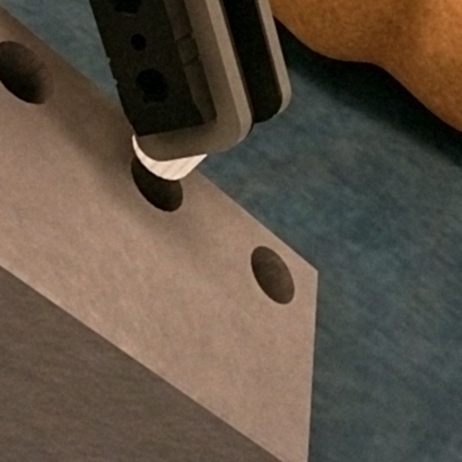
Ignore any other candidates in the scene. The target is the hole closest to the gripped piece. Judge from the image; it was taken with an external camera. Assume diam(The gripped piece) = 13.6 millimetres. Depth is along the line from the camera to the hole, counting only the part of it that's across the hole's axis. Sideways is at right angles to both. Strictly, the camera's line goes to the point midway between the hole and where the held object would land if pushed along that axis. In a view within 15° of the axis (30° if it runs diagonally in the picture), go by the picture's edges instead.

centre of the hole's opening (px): (157, 181)
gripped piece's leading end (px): (156, 155)
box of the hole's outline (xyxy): [130, 151, 183, 211]
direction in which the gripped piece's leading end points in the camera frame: [-0.64, 0.59, 0.49]
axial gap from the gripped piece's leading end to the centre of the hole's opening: 6 mm
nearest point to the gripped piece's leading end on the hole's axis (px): (176, 167)
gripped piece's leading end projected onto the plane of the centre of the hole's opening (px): (138, 169)
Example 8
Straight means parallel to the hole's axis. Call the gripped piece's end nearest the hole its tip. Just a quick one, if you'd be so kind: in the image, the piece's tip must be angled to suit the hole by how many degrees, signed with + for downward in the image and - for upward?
-7°
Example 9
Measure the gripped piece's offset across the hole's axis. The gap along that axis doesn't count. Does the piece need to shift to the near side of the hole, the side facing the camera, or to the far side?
far
